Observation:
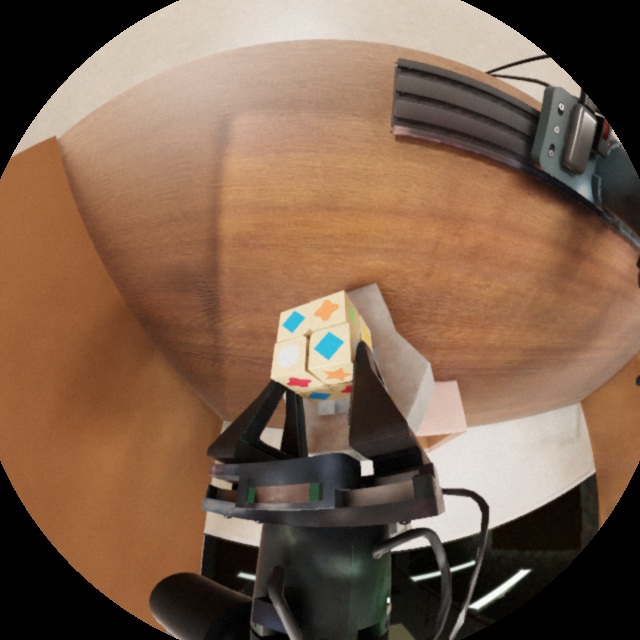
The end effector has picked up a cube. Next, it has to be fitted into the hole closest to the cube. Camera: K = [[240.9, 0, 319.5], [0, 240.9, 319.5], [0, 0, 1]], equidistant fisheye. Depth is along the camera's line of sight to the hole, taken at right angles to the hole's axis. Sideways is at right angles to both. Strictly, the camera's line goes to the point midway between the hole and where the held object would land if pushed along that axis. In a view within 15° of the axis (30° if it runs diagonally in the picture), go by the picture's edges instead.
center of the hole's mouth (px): [348, 381]
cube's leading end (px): [342, 366]
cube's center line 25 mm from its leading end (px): [327, 352]
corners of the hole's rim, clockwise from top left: [321, 360], [376, 347], [381, 406], [317, 415]
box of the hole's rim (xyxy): [317, 347, 381, 415]
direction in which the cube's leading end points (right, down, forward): [0.47, 0.54, 0.70]
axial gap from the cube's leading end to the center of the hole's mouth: 19.9 mm
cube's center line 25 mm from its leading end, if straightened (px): [326, 349]
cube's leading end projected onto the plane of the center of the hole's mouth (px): [352, 378]
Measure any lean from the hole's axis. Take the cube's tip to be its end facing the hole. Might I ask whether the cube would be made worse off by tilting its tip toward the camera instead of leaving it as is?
No
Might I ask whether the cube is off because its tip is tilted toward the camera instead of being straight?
No
